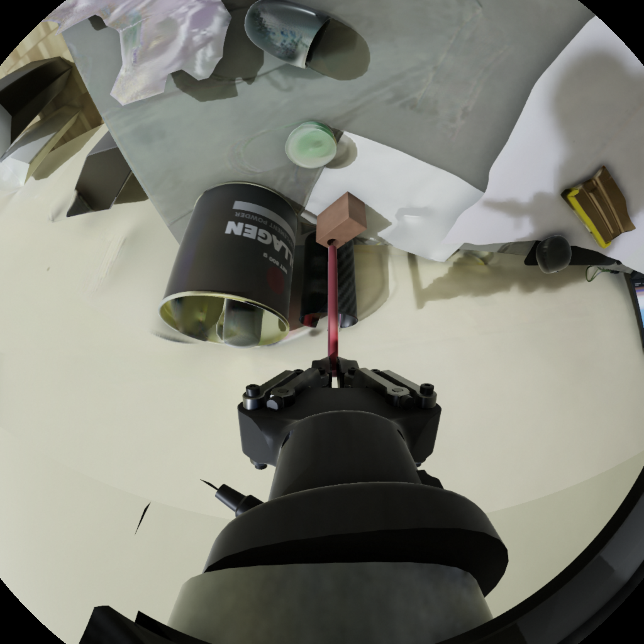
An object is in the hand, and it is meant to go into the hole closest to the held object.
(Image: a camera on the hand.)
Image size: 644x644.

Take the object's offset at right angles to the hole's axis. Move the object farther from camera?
Yes
